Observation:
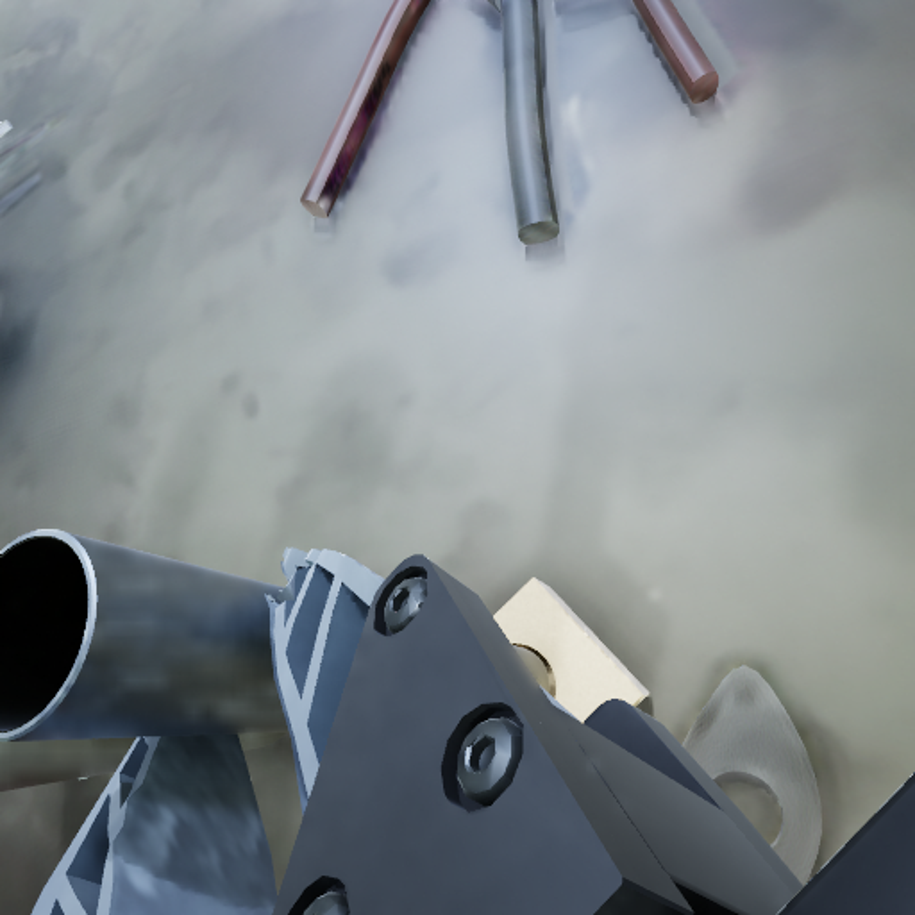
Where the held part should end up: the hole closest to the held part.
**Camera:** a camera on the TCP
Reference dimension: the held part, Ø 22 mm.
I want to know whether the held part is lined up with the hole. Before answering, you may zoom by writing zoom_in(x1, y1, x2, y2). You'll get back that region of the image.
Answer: zoom_in(440, 590, 620, 770)
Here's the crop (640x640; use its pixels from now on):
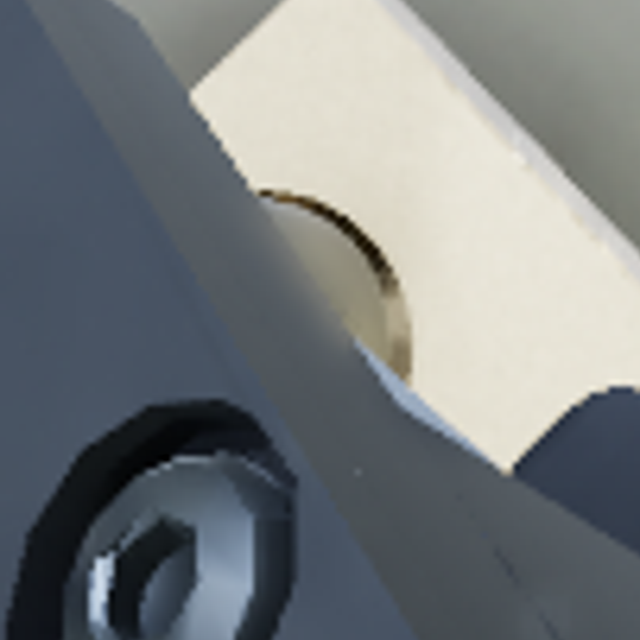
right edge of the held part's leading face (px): (391, 336)
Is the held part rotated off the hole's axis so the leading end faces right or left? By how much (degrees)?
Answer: 6 degrees right
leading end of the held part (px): (265, 336)
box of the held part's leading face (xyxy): [144, 201, 391, 476]
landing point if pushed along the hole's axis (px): (272, 336)
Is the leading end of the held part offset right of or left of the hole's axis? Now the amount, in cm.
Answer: 0.03 cm right
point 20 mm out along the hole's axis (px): (211, 344)
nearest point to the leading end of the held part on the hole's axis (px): (261, 341)
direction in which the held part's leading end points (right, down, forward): [0.40, 0.32, 0.86]
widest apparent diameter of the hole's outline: 306 px
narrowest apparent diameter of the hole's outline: 281 px
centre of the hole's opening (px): (268, 340)
